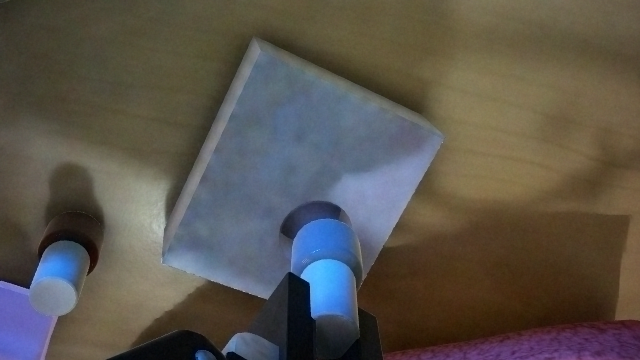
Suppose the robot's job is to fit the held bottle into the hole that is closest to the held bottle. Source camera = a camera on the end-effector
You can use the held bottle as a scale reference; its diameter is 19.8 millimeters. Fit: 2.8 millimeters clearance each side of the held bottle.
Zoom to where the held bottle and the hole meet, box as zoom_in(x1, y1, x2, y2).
zoom_in(160, 70, 450, 360)
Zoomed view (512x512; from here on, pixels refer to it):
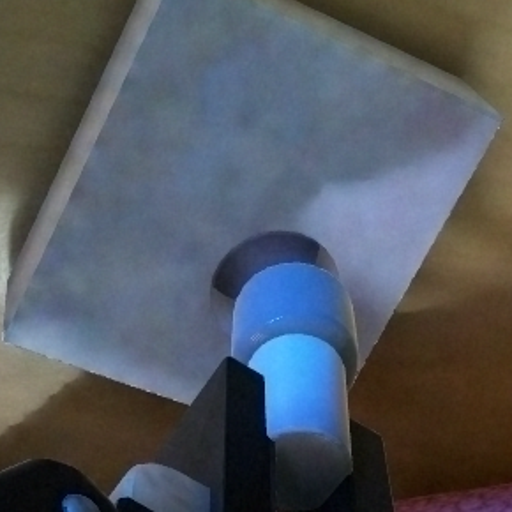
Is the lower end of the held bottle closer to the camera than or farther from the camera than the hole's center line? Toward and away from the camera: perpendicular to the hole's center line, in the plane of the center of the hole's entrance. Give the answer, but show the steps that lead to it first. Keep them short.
Leading end at [293, 312], hole at [275, 291]
Gap along the axis ≈ 28.5 mm
Pushed straight in, it lands at [265, 241]
Its miss has a component of 49.5 px closer to the camera
Scale that way ≈ 4.66 px/mm
Offset = 49.5 / 4.66 = 10.6 mm
=> closer
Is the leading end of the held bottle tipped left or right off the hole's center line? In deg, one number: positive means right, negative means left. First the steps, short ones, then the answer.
Leading end at [293, 312]
30 mm back along its center line: [297, 418]
If it were straight, that would be at [331, 409]
The difference has a component of 34.9 px left
At about 6.95 px/mm, that's 34.9 / 6.95 = 5.0 mm
Its rear end leans asin(5.0 / 30) = 10° that way, so its leading end points right
=> +10
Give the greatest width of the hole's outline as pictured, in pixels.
133 px
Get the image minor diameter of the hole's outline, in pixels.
116 px
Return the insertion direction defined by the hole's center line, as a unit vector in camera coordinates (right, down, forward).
[-0.17, -0.37, 0.91]
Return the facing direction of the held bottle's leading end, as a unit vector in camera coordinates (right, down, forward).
[-0.01, -0.42, 0.91]
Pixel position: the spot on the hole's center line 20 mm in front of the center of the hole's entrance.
[294, 341]
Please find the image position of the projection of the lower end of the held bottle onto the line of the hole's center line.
[303, 366]
